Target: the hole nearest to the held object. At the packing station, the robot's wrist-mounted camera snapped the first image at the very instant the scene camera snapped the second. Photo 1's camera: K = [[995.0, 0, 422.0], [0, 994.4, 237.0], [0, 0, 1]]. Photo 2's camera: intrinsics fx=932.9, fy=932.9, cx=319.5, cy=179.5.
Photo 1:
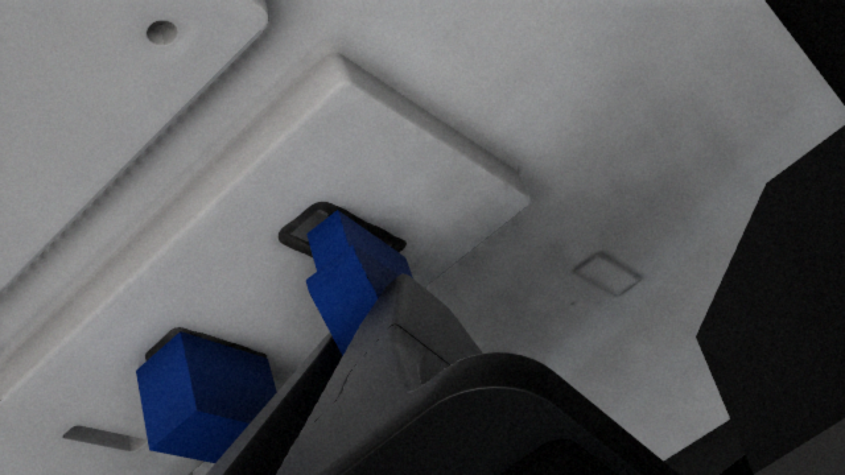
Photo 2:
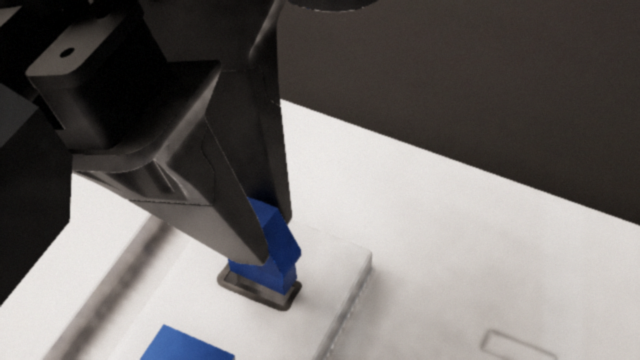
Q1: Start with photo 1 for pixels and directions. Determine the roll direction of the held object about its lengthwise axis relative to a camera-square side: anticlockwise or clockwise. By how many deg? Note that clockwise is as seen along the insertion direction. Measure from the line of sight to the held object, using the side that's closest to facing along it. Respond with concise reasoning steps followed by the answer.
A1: Across its leading end, its midline runs from (342, 257) to (373, 234)
Square to the camera, that would run from (338, 252) to (377, 240)
So it's rolled about 28° anticlockwise
Answer: 28° anticlockwise
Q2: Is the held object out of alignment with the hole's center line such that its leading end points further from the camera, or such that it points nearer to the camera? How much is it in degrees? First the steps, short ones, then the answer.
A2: Leading end at (357, 246)
10 mm back along its center line: (371, 290)
If it were straight, that would be at (374, 292)
The difference has a component of 2.7 px nearer to the camera
At about 3.55 px/mm, that's 2.7 / 3.55 = 0.8 mm
Its back end leans asin(0.8 / 10) = 5° that way, so its leading end points further from the camera
Answer: 5° further
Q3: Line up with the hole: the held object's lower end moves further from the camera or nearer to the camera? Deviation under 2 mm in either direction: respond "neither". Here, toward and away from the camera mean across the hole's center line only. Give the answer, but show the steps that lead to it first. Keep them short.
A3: Photo 1: leading end at (357, 246), hole at (344, 241)
Photo 2: leading end at (263, 274), hole at (259, 283)
Let g be the gap along the axis, d the offset away from photo 1's camera, and s the offset to the right in photo 1
s ≈ 1.9 mm
In photo 1 it looks 1.5 mm out along the axis: 0.79 g + 0.61 d = 1.5
In photo 2 it looks 2.4 mm out along the axis: 0.55 g - 0.75 d + 0.38 s = 2.4
Solving: g = 2.3 mm, d = -0.5 mm
Answer: neither
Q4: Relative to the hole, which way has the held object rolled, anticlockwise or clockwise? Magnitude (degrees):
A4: 5° clockwise
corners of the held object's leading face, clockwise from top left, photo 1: (306, 233), (337, 209), (406, 257), (376, 279)
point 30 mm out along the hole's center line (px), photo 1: (396, 390)
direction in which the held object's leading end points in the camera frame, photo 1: [-0.27, -0.71, 0.66]
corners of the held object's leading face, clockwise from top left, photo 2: (243, 253), (297, 278), (284, 295), (229, 270)
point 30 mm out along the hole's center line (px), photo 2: (254, 219)
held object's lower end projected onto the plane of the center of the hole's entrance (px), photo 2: (263, 279)
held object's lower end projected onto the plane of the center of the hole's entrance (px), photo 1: (353, 235)
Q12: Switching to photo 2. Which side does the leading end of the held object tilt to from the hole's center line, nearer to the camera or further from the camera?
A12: nearer
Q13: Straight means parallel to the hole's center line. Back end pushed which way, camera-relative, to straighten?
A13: Toward the camera.
